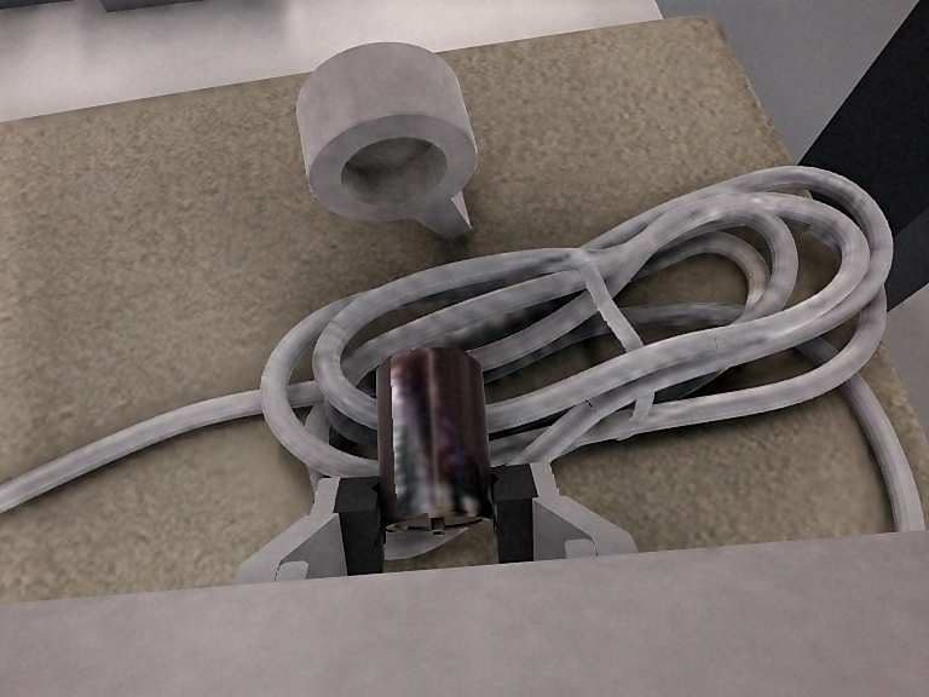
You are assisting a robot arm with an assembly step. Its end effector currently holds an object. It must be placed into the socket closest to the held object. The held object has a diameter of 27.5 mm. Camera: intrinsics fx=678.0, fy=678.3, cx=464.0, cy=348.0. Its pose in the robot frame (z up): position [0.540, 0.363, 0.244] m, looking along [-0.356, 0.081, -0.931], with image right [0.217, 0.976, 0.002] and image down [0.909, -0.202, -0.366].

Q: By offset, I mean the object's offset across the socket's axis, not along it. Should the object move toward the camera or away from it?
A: toward
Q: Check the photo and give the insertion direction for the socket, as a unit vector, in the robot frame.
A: [-1.00, 0.00, 0.00]
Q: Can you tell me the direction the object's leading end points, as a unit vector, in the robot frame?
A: [-0.99, 0.14, 0.00]
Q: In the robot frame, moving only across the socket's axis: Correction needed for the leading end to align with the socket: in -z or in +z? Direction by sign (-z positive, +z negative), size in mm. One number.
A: -5.1
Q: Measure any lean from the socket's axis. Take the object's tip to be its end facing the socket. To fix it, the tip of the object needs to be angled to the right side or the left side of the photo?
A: It needs to be angled to the left side.
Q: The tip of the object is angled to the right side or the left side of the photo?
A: It is angled to the right side.
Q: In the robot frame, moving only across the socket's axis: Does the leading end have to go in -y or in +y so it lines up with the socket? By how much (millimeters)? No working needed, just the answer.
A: +y, 1.8 mm
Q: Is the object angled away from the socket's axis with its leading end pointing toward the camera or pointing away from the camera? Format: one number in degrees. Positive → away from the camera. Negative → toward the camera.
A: 0
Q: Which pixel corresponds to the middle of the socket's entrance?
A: [394, 173]
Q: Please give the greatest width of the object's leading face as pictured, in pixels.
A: 104 px
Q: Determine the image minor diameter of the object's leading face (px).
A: 36 px
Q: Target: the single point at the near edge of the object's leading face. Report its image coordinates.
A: [424, 345]
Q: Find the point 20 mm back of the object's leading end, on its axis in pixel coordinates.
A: [433, 439]
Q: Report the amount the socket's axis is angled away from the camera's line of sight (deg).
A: 54°
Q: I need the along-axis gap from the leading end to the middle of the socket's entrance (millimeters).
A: 56.9 mm
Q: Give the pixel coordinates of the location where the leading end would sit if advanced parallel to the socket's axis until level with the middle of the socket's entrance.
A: [390, 185]
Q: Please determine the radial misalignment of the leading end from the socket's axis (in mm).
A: 5.4 mm
